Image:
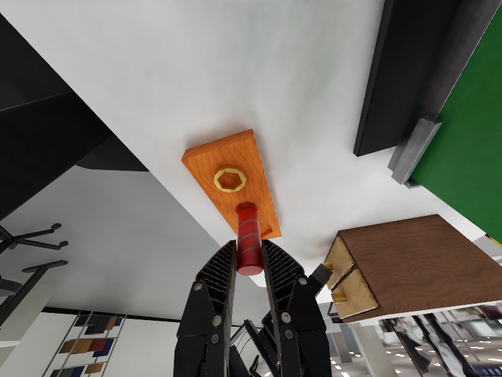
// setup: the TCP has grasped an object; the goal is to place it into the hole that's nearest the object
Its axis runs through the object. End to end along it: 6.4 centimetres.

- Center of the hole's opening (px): [246, 209]
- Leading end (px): [247, 214]
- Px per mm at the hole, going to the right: 0.8
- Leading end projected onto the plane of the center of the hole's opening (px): [247, 210]
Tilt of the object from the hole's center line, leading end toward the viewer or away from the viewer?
Away
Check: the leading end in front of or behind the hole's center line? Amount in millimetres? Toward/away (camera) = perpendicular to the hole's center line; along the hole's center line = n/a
3.2 mm behind
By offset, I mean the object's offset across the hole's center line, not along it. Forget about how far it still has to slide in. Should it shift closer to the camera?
Yes
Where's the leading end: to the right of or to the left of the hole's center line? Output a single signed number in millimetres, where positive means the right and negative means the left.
1.4
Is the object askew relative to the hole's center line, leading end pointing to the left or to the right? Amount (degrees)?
2° right
